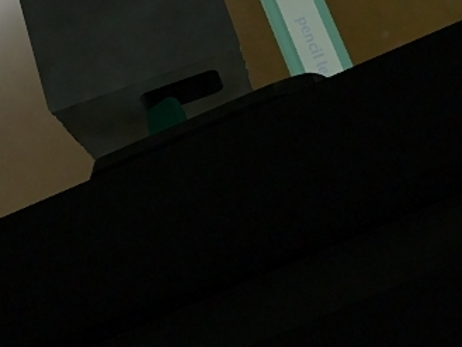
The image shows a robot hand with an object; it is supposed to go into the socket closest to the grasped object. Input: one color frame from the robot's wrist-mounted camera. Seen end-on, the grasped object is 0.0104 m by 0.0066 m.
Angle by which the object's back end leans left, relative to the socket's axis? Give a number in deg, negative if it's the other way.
0.1
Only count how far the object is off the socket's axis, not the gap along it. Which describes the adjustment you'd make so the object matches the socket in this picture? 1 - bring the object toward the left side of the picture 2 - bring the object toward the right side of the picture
2
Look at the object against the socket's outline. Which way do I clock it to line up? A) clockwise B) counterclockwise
A
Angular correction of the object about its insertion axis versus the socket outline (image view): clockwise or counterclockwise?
clockwise
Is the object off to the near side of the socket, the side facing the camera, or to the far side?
far
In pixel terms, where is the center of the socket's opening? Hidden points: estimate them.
(182, 92)
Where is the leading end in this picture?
(161, 105)
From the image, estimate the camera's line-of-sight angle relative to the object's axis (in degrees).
65.5
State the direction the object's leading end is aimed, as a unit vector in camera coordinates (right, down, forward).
[-0.32, -0.87, 0.38]
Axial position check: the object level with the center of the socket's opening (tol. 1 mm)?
yes
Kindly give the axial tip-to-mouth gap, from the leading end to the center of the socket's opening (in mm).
0.3
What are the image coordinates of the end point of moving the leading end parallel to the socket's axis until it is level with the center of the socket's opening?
(160, 103)
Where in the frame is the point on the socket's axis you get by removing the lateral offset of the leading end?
(182, 94)
